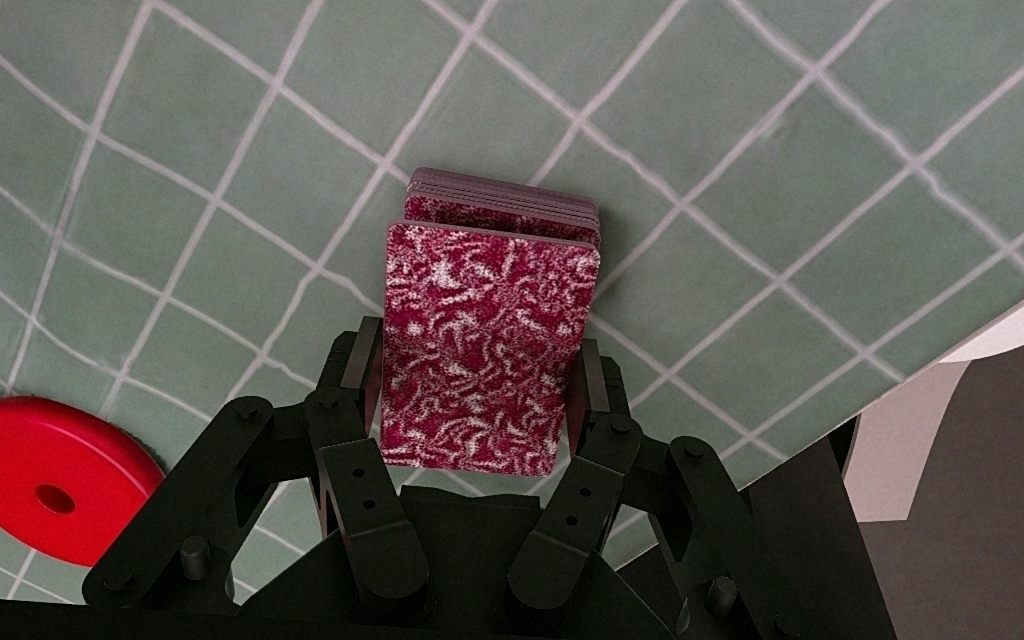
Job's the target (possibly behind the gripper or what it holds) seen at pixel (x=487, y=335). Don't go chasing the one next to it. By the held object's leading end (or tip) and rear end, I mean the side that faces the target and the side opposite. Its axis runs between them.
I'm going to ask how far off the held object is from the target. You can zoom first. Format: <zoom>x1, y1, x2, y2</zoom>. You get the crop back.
<zoom>230, 0, 780, 550</zoom>
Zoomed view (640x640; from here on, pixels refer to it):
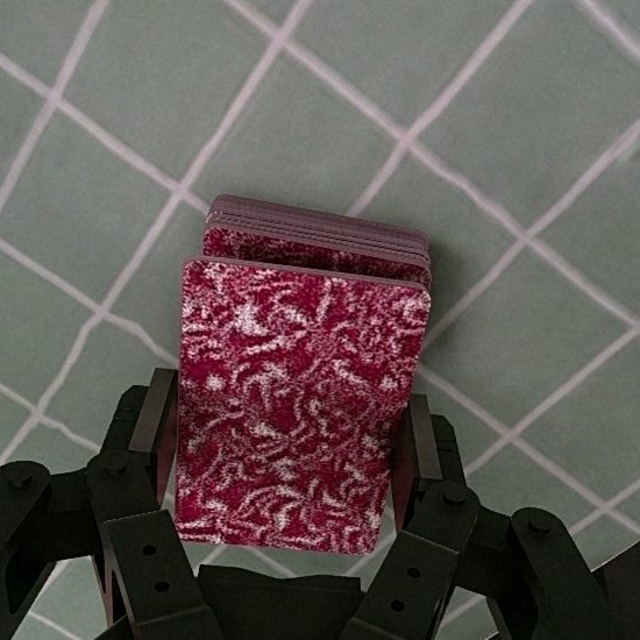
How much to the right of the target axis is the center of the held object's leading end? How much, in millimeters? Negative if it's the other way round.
-0.1
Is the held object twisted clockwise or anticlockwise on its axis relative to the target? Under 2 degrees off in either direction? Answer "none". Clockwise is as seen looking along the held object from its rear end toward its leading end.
none
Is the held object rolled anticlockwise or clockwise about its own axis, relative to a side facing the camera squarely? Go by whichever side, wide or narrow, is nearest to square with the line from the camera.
Clockwise
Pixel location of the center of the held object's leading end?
[289, 417]
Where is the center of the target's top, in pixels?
[299, 389]
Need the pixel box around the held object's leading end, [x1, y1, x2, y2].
[175, 256, 415, 544]
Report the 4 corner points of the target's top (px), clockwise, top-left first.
[201, 222], [436, 264], [379, 527], [191, 489]
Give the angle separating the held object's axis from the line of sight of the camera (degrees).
36 degrees
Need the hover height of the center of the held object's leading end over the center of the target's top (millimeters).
13.4 mm
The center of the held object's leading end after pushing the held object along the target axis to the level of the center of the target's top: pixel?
[298, 389]
